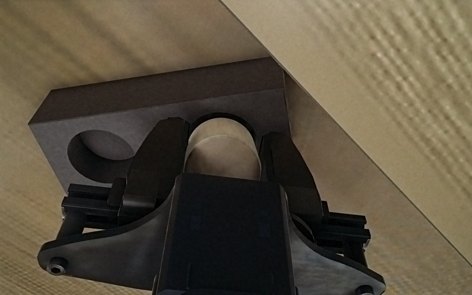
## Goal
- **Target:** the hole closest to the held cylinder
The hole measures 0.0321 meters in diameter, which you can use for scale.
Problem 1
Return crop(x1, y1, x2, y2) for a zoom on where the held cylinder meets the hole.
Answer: crop(130, 30, 340, 240)
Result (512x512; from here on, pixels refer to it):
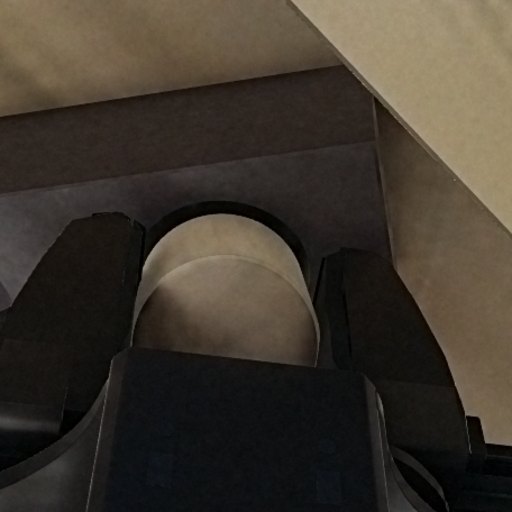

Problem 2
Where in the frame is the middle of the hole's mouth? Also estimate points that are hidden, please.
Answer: x=222, y=274

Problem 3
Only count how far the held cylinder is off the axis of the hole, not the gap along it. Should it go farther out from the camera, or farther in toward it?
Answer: Farther out from the camera, 1.7 mm.

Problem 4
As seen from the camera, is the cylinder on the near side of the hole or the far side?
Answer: near

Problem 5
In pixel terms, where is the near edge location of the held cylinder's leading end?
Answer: x=228, y=213

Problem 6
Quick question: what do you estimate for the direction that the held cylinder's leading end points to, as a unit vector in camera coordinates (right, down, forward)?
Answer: [-0.05, -0.27, 0.96]

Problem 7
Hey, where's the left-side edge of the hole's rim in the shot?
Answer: x=135, y=265

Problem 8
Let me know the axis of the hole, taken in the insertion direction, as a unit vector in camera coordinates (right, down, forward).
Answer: [0.04, -0.61, 0.79]

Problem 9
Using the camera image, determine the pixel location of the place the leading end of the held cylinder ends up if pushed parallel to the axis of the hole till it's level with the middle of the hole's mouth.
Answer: x=224, y=267

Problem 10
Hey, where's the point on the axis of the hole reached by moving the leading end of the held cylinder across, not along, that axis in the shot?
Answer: x=219, y=301

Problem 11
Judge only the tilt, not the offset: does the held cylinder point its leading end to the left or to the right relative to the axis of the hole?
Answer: Left

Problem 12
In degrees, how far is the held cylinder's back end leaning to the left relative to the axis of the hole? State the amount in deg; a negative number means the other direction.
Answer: -3

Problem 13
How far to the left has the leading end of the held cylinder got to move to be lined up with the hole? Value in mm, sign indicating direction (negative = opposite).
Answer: 0.2

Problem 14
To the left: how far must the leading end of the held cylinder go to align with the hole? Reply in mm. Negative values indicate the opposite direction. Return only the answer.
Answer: 0.2

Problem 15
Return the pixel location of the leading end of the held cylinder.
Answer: x=221, y=294

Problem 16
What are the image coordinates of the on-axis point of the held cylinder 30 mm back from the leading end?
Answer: x=224, y=348

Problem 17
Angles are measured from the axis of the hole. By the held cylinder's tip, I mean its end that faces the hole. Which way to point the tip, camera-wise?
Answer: Toward the camera.

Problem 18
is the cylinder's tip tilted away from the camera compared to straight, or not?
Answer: yes
